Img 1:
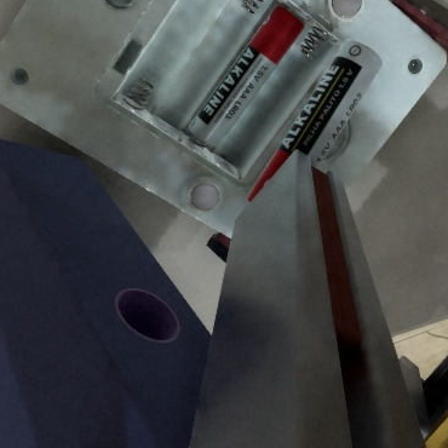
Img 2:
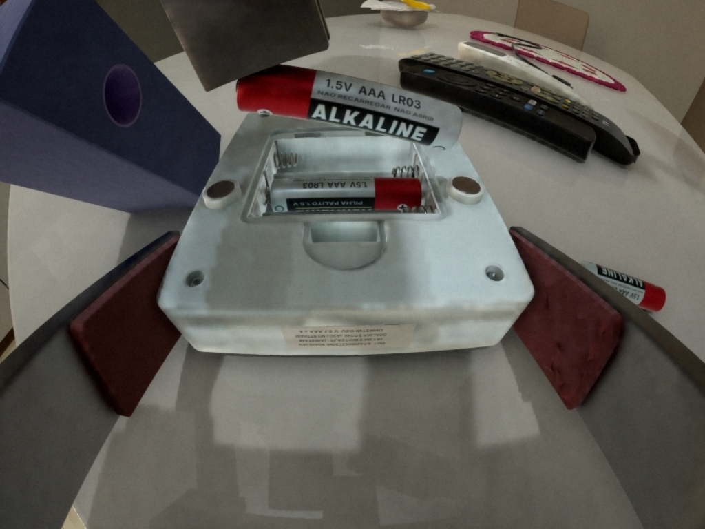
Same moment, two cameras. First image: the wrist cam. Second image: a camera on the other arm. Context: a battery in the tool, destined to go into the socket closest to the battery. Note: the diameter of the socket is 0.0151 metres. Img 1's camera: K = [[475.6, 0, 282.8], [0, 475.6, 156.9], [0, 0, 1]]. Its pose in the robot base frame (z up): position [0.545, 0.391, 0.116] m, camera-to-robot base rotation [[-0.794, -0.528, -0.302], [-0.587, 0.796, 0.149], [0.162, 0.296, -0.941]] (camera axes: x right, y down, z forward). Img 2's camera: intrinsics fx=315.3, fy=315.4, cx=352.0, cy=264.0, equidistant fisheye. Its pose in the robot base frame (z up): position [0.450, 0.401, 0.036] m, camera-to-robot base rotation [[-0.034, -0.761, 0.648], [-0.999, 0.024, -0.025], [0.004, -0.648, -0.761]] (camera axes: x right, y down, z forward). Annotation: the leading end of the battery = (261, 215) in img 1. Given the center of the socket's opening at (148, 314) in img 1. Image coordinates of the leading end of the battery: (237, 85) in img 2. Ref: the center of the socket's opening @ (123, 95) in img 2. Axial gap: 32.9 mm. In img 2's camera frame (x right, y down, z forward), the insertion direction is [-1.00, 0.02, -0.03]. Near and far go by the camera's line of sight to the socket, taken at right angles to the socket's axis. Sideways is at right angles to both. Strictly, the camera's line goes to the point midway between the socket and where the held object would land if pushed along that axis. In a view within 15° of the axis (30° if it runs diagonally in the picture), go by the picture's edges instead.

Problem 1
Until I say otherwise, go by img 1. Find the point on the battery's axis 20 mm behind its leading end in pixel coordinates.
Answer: (308, 140)
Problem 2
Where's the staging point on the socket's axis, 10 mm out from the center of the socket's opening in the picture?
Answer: (173, 280)
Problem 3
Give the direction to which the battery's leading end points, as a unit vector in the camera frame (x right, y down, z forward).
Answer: [-0.53, 0.84, -0.08]
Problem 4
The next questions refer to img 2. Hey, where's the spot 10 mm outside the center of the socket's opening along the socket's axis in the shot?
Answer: (155, 85)
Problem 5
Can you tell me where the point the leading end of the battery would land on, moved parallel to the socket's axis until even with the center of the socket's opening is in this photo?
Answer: (107, 115)
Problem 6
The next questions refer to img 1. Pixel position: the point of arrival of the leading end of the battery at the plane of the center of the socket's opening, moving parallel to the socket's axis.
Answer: (180, 325)
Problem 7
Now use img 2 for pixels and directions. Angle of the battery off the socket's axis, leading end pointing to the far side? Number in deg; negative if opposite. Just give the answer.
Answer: -3.4
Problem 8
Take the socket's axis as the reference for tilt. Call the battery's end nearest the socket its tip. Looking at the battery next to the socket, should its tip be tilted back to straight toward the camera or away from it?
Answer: Its tip should be tilted back away from the camera.
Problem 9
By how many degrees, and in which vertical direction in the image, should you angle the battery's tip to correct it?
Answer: 13.3° down
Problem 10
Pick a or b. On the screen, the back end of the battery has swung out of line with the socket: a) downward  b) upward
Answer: a
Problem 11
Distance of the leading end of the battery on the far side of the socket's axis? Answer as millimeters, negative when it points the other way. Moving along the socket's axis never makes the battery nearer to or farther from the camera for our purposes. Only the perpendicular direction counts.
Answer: -7.6
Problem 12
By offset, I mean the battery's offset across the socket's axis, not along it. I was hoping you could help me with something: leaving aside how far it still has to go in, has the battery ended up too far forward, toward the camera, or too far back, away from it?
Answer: forward
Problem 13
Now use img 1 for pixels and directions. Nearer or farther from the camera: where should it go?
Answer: nearer
